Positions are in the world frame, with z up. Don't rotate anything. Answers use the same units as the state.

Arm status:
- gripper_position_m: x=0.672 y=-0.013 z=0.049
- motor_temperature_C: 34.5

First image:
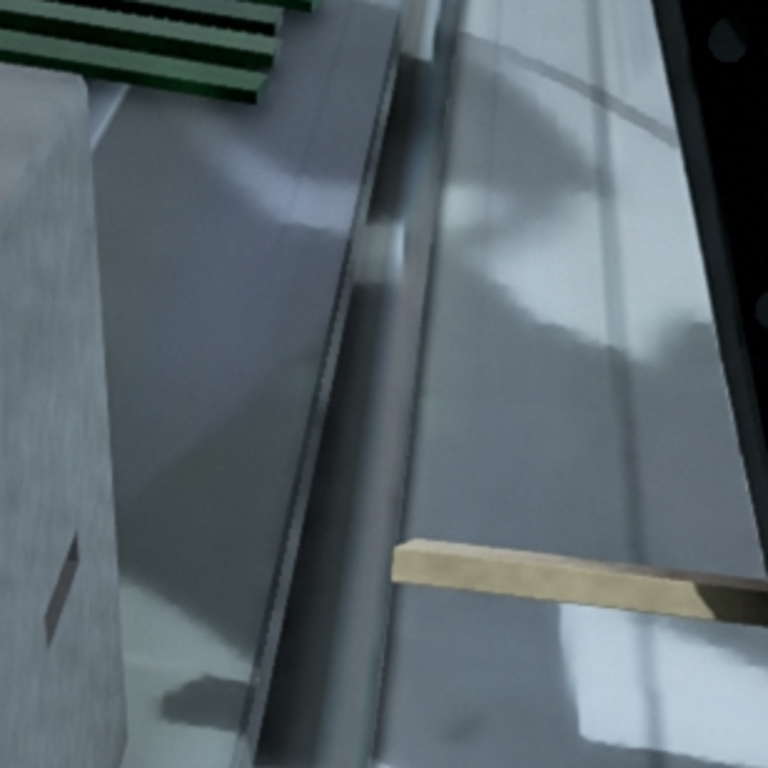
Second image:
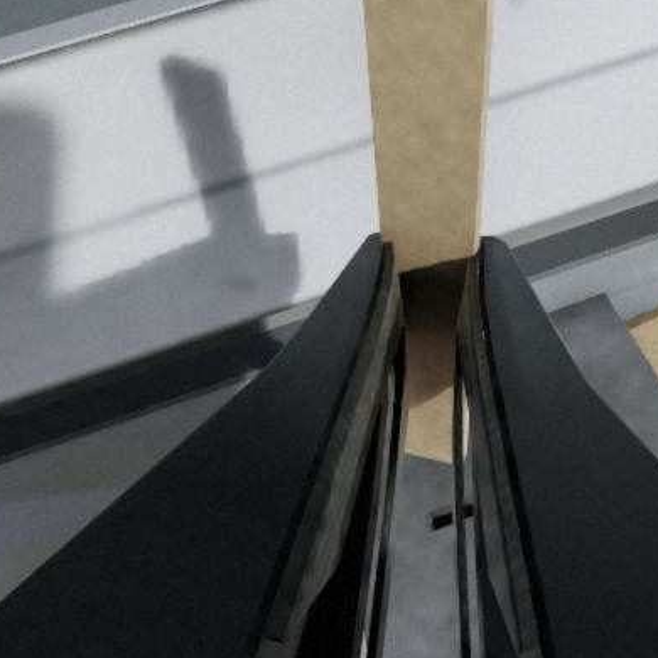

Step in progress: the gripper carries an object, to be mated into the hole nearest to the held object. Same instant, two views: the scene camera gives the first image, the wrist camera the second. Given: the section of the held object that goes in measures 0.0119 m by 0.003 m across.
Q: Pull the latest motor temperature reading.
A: 34.5 C
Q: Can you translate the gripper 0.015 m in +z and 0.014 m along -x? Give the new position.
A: x=0.658 y=-0.013 z=0.064
